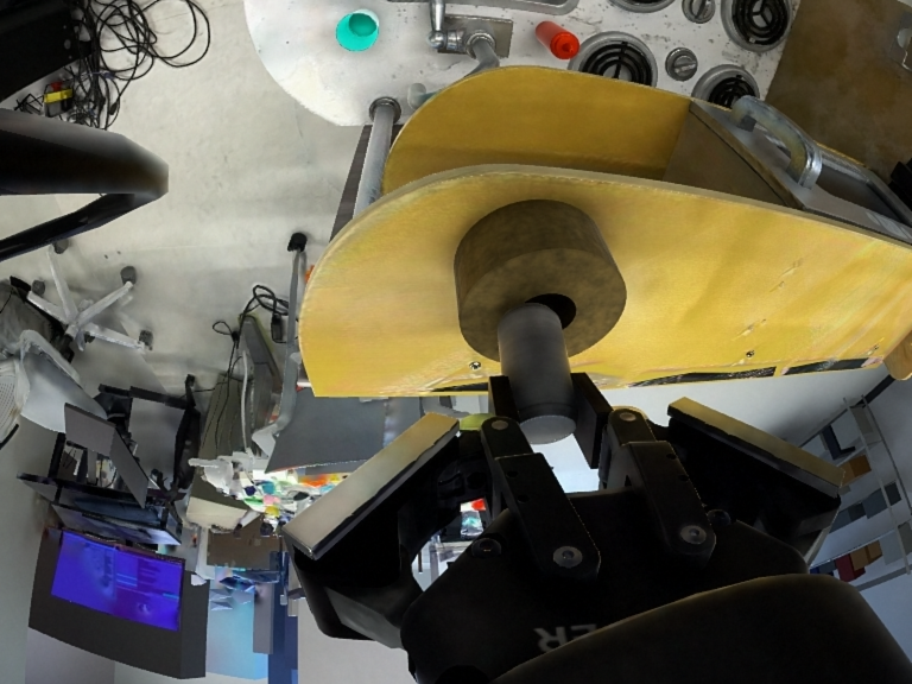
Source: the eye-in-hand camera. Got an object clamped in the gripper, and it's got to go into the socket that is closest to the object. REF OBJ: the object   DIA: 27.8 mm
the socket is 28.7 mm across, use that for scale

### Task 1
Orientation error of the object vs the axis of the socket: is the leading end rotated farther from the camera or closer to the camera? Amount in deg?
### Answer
2° farther
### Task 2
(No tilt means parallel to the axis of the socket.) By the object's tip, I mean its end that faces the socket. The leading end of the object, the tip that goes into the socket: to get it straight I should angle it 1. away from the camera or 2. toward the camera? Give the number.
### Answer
2
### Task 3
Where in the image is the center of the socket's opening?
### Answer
(545,316)
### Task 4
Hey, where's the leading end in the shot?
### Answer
(527,321)
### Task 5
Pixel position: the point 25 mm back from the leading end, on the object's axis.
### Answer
(535,367)
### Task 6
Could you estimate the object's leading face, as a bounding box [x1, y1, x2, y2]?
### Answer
[499, 301, 555, 339]
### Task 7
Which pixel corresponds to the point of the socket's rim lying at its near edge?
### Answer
(540,294)
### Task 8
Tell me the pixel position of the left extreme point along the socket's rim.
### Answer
(514,324)
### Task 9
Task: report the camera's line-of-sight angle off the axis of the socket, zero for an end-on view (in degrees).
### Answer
50
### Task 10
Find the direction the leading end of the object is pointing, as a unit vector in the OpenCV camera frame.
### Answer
[-0.02, -0.77, 0.64]
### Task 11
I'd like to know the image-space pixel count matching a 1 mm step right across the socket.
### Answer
2.2
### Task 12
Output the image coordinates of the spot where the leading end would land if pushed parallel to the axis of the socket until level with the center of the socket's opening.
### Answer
(527,317)
